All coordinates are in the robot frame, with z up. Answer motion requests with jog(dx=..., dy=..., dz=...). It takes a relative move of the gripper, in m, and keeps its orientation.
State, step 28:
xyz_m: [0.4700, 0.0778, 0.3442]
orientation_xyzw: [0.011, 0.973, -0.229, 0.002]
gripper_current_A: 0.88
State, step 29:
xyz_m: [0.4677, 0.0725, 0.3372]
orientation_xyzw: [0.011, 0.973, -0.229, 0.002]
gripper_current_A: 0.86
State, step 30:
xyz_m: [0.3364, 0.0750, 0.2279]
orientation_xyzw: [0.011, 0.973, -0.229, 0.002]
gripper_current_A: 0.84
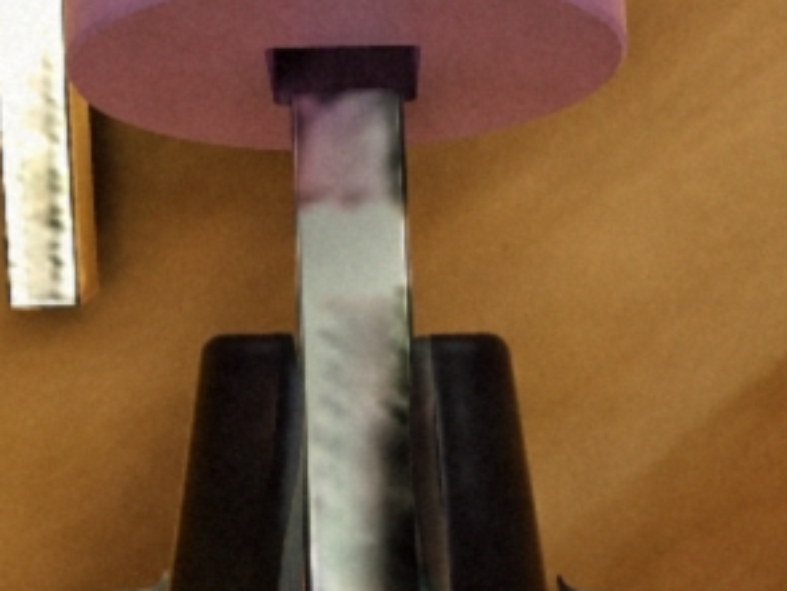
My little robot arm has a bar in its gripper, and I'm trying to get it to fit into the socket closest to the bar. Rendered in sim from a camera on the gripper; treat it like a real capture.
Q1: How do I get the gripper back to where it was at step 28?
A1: jog(dx=0.1336, dy=0.0028, dz=0.1163)
